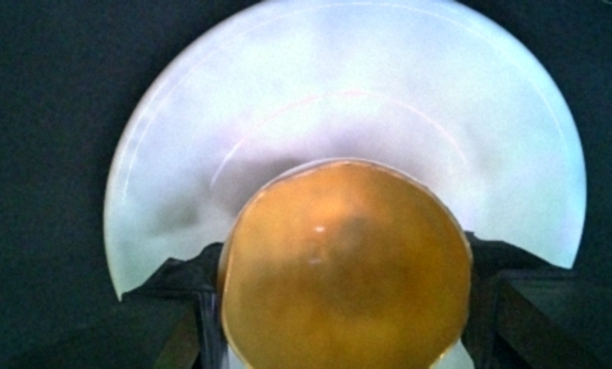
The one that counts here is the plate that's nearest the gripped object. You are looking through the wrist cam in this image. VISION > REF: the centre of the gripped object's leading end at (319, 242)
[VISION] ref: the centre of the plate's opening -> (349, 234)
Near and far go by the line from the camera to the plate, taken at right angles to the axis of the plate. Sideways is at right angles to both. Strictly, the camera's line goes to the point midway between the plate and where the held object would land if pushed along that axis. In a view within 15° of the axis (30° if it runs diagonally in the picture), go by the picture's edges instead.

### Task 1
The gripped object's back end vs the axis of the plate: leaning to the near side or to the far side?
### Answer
Near side
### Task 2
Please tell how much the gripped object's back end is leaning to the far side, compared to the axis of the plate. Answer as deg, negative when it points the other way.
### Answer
-10
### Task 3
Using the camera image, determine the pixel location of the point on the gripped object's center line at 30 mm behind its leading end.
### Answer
(348, 291)
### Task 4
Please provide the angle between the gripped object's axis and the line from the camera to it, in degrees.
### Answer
18°
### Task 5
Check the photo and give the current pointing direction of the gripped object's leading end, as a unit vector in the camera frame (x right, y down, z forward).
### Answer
[-0.12, -0.20, 0.97]
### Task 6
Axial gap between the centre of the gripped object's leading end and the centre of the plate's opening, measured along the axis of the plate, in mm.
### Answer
0.3 mm
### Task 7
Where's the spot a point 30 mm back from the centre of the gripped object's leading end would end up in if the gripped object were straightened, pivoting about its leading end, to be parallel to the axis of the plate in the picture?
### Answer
(347, 322)
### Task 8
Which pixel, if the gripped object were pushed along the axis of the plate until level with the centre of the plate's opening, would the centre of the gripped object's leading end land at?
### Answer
(319, 242)
